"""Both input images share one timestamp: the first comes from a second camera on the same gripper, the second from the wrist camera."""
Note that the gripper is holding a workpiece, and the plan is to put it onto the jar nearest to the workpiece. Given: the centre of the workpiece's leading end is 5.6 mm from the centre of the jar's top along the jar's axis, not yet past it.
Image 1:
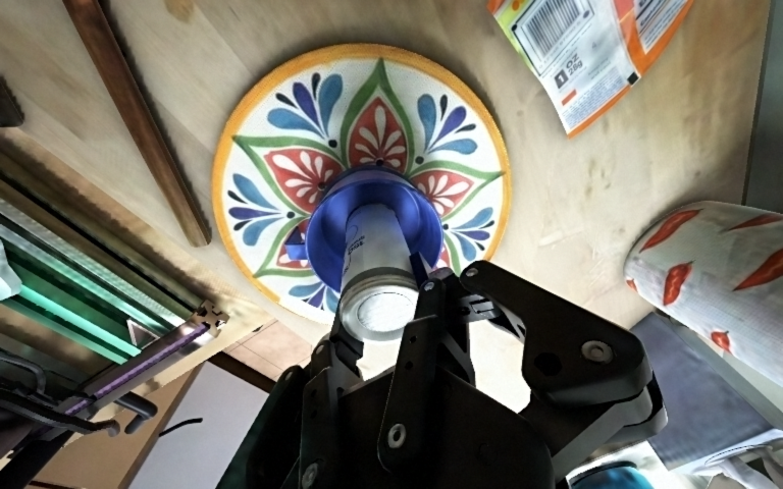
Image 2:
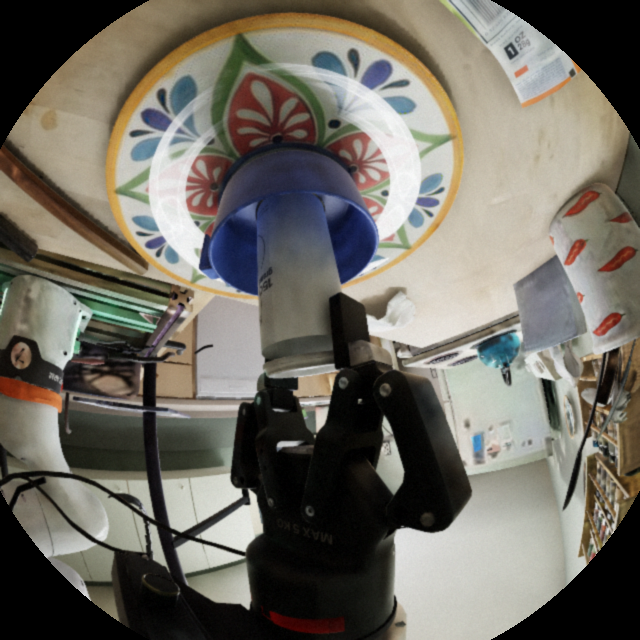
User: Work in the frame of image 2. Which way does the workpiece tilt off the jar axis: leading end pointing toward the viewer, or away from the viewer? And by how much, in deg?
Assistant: 5 degrees toward

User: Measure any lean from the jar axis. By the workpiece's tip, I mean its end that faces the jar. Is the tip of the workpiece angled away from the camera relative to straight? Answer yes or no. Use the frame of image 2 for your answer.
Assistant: no

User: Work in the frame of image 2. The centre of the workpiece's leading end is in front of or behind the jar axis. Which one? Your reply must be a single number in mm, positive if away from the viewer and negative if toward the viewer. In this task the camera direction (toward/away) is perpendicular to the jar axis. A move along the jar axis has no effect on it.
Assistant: -0.5

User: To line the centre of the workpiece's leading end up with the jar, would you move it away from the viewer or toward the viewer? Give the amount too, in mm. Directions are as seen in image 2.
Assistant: 0.5 mm away

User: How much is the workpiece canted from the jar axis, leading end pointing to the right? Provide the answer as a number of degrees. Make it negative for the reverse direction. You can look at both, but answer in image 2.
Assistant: -1

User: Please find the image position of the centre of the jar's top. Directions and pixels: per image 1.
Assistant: (383, 303)

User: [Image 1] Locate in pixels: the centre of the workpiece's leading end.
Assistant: (385, 309)

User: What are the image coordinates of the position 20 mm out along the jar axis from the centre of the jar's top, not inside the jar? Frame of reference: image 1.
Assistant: (387, 330)

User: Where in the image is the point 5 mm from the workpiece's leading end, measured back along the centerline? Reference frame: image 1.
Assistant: (386, 316)

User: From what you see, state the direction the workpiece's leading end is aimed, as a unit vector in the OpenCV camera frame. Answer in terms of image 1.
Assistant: [-0.11, -0.55, 0.83]

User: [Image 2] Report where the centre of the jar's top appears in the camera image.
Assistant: (307, 350)

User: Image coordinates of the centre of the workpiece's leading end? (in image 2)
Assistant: (309, 360)

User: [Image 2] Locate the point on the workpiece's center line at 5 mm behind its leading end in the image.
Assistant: (311, 369)

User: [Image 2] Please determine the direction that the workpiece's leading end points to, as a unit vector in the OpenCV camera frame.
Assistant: [-0.15, -0.95, 0.29]

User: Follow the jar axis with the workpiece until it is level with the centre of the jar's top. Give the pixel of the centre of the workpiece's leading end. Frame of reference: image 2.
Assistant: (308, 350)

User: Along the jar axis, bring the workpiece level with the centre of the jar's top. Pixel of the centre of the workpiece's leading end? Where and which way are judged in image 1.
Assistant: (384, 302)

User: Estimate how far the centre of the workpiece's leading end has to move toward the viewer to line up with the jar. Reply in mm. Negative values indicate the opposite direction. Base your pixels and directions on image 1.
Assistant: -0.3
